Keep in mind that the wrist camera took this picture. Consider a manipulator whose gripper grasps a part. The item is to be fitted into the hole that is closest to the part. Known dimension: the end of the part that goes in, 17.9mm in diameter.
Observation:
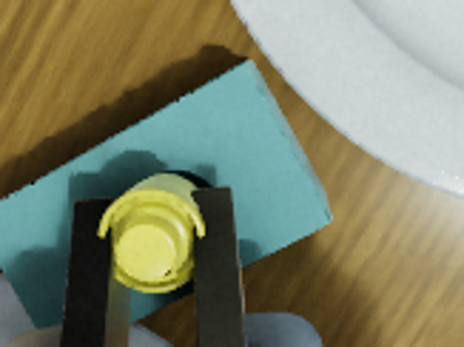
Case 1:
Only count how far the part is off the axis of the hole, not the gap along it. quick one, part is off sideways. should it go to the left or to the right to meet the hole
to the right

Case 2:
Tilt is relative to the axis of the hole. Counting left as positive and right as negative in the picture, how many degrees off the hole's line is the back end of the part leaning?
-2°

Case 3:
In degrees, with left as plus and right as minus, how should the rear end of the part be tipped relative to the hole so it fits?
+2°

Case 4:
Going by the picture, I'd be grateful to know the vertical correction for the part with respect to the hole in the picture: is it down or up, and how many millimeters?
Down, 1.5 mm

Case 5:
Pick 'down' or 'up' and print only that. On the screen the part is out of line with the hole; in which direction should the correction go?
down

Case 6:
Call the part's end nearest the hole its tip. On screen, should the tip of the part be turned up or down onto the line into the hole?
down
